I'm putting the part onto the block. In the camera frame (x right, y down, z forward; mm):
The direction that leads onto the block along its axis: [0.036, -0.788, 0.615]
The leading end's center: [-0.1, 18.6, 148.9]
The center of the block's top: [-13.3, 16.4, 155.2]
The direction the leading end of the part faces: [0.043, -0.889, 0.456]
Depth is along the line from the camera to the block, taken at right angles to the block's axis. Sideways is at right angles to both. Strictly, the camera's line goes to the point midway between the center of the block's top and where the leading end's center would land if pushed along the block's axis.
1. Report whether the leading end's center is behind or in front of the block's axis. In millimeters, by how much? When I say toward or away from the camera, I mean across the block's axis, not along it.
In front, 5 mm
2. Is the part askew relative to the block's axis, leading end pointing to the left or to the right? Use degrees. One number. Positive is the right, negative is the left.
0
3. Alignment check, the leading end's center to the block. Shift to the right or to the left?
Left
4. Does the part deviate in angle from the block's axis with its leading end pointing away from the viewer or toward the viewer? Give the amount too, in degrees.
Toward, 11 degrees
